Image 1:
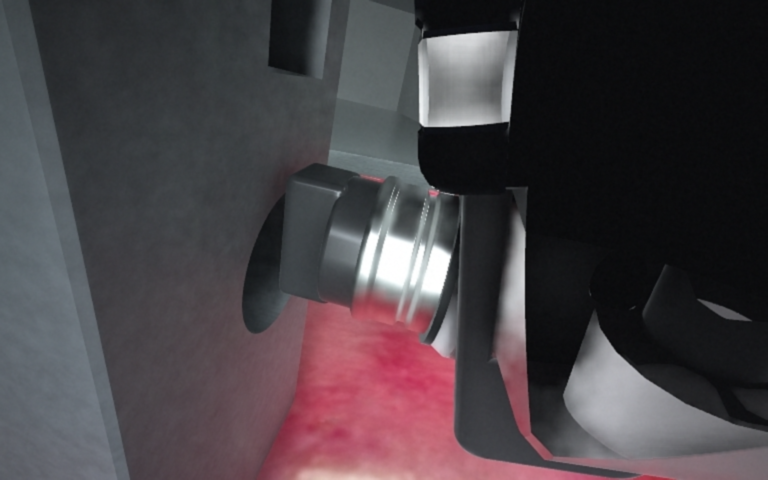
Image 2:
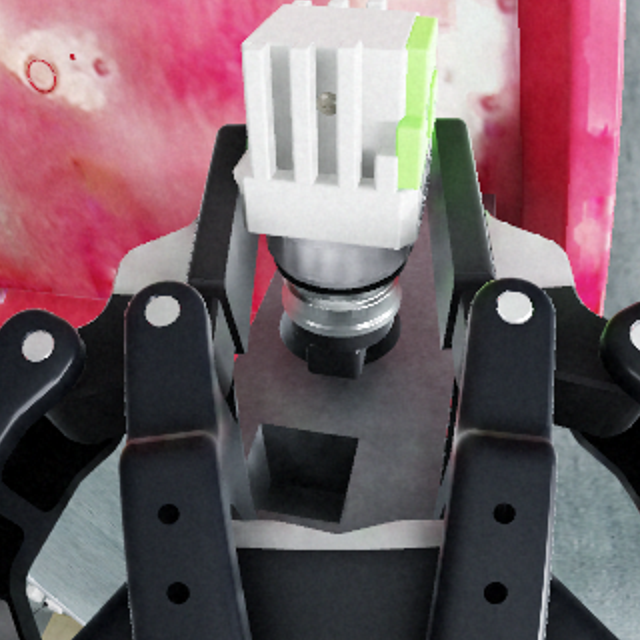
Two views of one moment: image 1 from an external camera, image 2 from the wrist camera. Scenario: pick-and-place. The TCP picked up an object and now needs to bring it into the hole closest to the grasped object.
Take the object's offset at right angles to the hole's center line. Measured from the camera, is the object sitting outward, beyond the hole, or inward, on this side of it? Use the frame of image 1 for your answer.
Inward
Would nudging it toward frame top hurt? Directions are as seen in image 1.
Yes
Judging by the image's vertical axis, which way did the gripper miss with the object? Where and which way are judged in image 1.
Up
